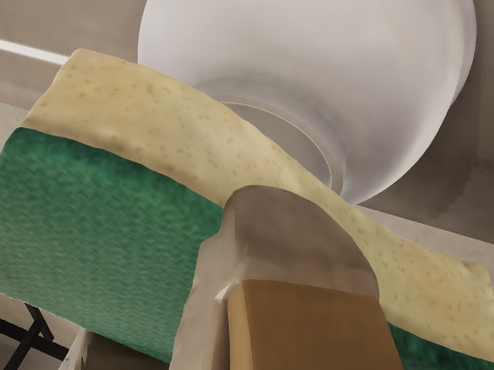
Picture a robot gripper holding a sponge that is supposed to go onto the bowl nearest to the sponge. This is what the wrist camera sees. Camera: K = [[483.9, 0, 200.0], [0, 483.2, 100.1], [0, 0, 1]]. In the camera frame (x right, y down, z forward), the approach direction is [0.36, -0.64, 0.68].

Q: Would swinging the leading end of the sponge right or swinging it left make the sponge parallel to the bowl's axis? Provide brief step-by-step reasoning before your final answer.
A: Leading end at x=219, y=219
10 mm back along its center line: x=212, y=252
If it were straight, that would be at x=206, y=250
The difference has a component of 6.0 px right
At about 3.96 px/mm, that's 6.0 / 3.96 = 1.5 mm
Its rear end leans asin(1.5 / 10) = 9° that way, so its leading end points left
Answer: right
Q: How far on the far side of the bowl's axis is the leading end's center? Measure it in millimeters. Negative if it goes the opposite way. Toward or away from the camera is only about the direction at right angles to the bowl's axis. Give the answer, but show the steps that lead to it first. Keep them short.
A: Leading end at x=219, y=219, bowl at x=244, y=166
Gap along the axis ≈ 23.1 mm
Pushed straight on, it lands at x=245, y=157
Its miss has a component of 8.5 px closer to the camera
Scale that way ≈ 2.06 px/mm
Offset = 8.5 / 2.06 = 4.1 mm
Answer: -4.1
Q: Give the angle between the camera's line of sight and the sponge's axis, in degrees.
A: 57°
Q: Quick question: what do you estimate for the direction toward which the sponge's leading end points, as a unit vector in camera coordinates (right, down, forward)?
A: [0.22, -0.67, 0.71]
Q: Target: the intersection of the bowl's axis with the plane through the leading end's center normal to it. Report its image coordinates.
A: x=219, y=227
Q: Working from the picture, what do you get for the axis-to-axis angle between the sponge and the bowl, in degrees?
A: 9°
